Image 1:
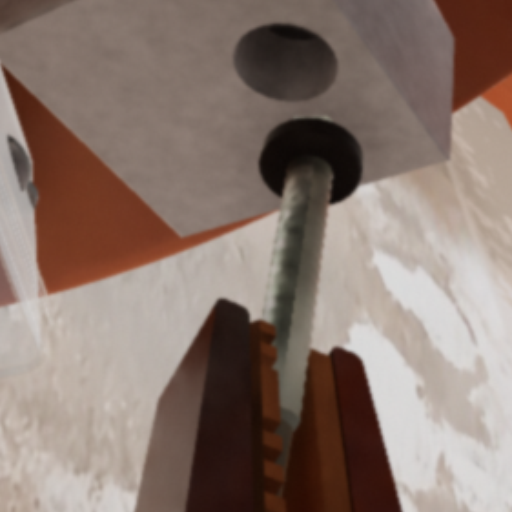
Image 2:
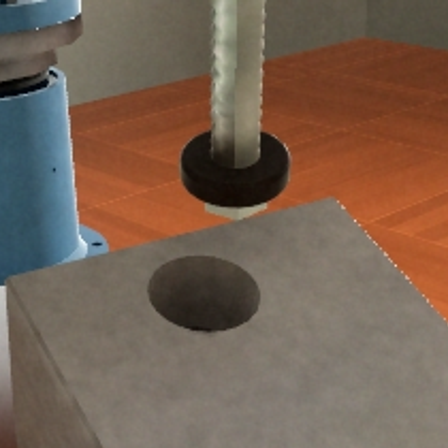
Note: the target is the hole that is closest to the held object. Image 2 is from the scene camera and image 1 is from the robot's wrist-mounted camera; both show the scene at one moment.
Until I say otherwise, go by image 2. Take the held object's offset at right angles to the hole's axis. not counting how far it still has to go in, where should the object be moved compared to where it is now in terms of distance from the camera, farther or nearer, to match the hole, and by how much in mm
nearer, 6 mm
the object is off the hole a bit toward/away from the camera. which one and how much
away, 6 mm
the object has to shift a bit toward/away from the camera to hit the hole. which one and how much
toward, 6 mm
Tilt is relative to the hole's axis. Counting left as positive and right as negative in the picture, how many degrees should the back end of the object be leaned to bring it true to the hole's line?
-6°
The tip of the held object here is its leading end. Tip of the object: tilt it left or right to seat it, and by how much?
Left by 6°
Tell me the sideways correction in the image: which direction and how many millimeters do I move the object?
Left, 2 mm
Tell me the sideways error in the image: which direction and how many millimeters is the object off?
Right, 2 mm
